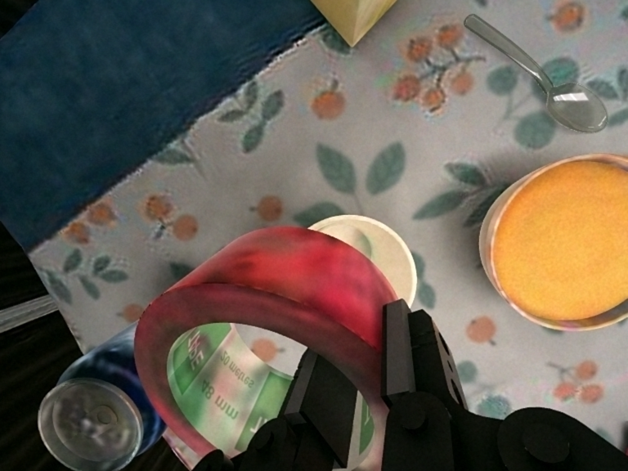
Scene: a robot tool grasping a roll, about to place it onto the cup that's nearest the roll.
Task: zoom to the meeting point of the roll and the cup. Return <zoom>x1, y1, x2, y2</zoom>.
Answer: <zoom>160, 131, 500, 471</zoom>
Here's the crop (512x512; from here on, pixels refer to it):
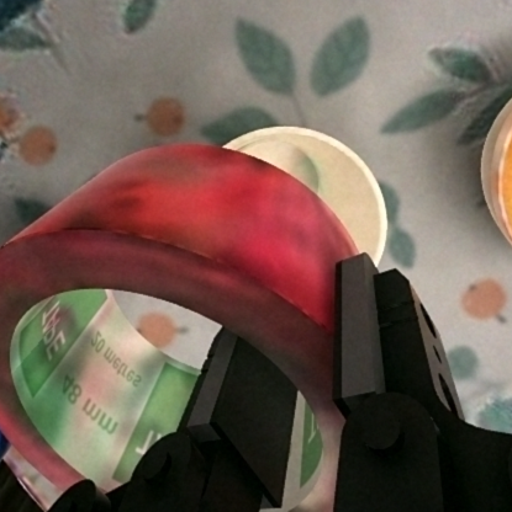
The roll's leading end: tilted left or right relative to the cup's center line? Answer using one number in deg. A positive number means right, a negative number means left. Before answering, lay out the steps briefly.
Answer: Leading end at [208, 290]
30 mm back along its center line: [175, 363]
If it were straight, that would be at [195, 343]
The difference has a component of 21.6 px left
At about 3.7 px/mm, that's 21.6 / 3.7 = 5.8 mm
Its rear end leans asin(5.8 / 30) = 11° that way, so its leading end points right
Answer: 11
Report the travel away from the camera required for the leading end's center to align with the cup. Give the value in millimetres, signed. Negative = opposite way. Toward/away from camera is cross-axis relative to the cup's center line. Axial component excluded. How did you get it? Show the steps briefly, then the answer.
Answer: Leading end at [208, 290], cup at [283, 229]
Gap along the axis ≈ 19.5 mm
Pushed straight on, it lands at [213, 266]
Its miss has a component of 39.7 px farther from the camera
Scale that way ≈ 2.49 px/mm
Offset = 39.7 / 2.49 = 15.9 mm
Answer: -15.9
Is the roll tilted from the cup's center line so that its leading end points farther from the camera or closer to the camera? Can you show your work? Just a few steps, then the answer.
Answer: Leading end at [208, 290]
30 mm back along its center line: [175, 363]
If it were straight, that would be at [195, 343]
The difference has a component of 24.4 px farther from the camera
At about 3.42 px/mm, that's 24.4 / 3.42 = 7.1 mm
Its rear end leans asin(7.1 / 30) = 14° that way, so its leading end points closer to the camera
Answer: closer
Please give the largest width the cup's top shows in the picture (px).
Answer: 206
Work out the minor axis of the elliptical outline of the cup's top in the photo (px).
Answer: 196
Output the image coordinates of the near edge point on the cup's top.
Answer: [287, 126]
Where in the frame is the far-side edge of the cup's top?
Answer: [280, 325]
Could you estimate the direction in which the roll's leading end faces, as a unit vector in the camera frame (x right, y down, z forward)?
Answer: [0.25, -0.36, 0.90]
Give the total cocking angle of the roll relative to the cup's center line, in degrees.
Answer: 18
